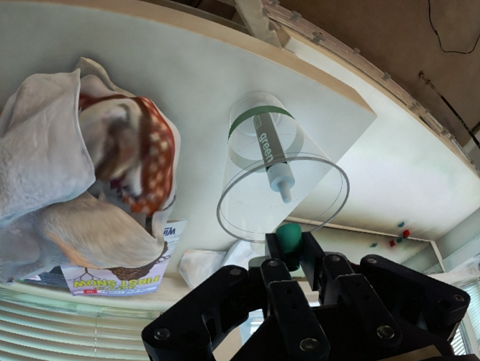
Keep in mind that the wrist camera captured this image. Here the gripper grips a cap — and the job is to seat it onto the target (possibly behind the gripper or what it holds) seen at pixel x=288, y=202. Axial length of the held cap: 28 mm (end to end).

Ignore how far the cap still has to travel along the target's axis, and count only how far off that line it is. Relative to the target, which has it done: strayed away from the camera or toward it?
away
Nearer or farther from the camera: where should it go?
nearer
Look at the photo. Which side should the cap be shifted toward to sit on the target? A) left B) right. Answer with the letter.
B
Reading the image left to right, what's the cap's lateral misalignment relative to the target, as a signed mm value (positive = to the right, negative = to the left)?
-5.2 mm
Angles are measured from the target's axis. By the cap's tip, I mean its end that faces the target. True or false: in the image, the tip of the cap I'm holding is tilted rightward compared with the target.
True
